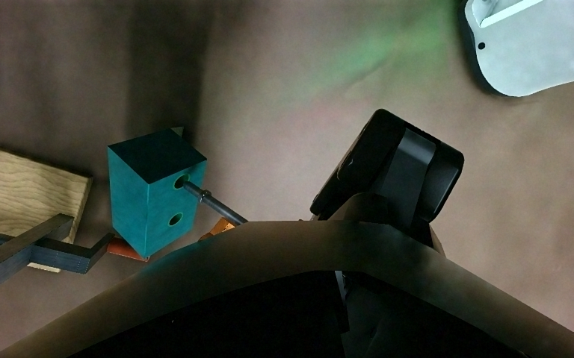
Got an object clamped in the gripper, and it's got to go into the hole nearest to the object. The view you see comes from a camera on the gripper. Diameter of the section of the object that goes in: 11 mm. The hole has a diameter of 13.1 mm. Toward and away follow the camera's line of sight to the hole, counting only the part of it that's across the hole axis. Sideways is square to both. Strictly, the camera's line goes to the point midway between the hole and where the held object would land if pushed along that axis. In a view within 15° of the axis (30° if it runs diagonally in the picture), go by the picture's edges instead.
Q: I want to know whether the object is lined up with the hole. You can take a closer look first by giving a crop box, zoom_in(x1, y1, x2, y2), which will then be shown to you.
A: zoom_in(140, 120, 240, 220)
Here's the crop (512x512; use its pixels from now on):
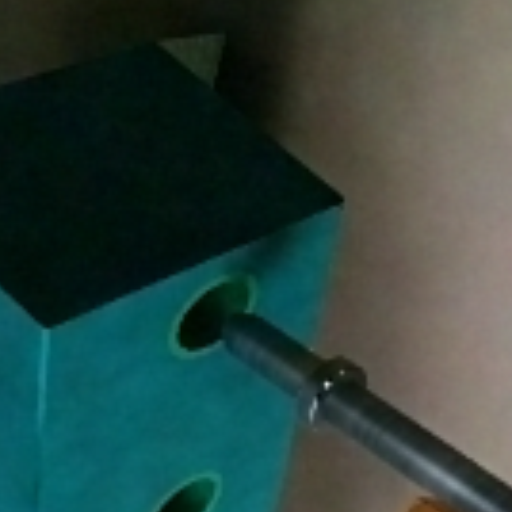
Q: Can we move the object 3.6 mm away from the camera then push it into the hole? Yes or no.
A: No. Swing the object's rear end 6° down in the image and 6° away from the camera, pivoting on its leading end. Then make that move, and push it straight in.
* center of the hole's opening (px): (214, 315)
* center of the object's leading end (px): (232, 326)
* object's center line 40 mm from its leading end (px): (434, 465)
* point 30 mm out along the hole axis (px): (351, 437)
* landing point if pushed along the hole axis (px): (207, 304)
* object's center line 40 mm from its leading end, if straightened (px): (423, 496)
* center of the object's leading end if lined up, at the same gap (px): (239, 337)
